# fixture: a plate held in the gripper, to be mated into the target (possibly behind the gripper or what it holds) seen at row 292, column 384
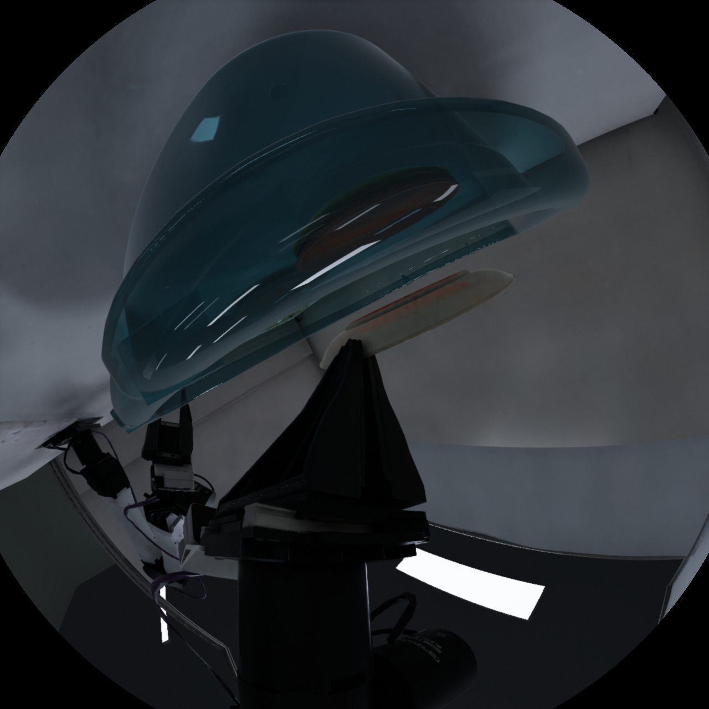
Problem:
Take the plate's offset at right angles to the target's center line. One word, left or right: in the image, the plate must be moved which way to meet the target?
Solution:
left
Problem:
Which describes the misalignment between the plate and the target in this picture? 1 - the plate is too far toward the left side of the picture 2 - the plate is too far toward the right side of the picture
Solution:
2
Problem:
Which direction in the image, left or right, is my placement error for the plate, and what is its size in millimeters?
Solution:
Right, 12.5 mm
